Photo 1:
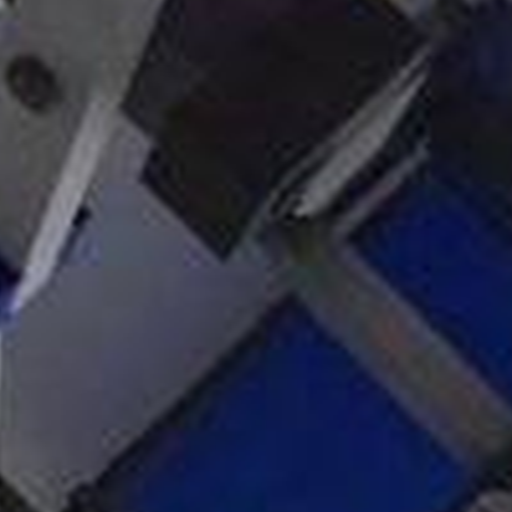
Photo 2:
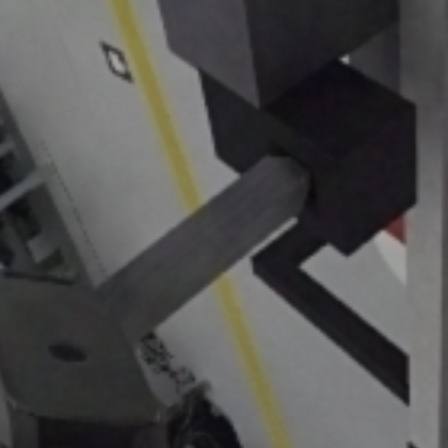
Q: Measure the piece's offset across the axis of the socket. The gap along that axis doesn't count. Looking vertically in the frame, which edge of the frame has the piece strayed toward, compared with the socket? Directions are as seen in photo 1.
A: The bottom edge
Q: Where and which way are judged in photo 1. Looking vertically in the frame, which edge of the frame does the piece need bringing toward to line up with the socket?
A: The top edge
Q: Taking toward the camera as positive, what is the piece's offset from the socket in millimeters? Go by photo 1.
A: -5 mm
